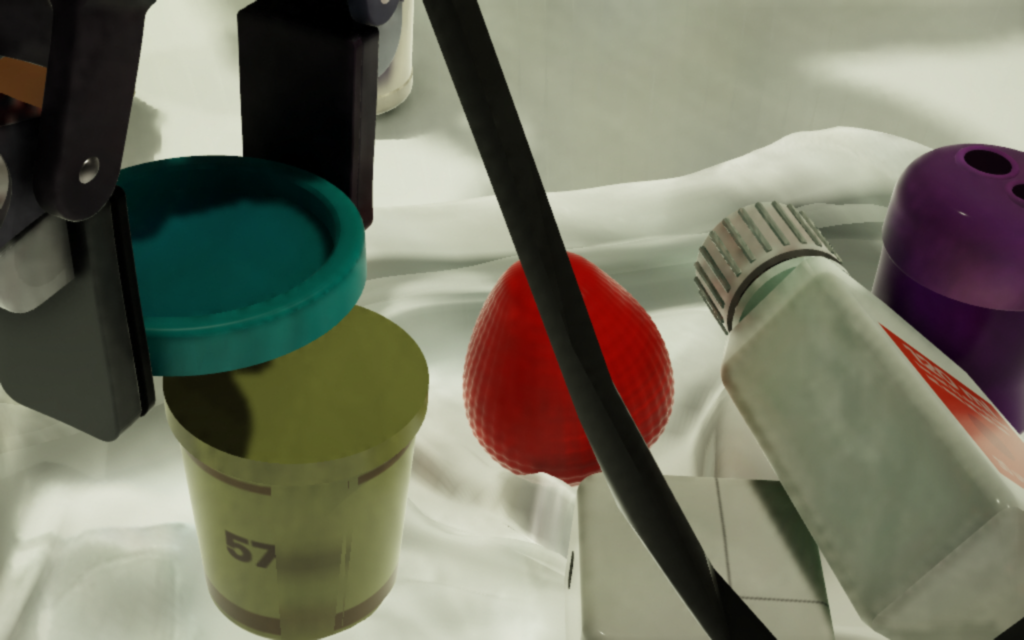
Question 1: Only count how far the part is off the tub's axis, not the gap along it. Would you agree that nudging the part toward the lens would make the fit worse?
Yes
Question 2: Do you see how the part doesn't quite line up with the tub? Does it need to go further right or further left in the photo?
It needs to go further right.
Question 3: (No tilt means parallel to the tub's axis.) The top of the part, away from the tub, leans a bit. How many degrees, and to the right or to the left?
3° to the left
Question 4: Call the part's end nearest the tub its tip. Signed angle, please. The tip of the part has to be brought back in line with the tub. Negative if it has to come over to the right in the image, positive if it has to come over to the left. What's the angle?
3°
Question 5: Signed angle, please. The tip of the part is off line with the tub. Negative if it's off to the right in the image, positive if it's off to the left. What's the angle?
-3°
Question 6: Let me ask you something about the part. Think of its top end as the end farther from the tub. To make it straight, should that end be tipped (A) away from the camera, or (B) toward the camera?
B
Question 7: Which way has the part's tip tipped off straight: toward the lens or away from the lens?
Toward the lens, by 2°.
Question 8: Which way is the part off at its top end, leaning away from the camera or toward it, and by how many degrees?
Away from the camera, 2°
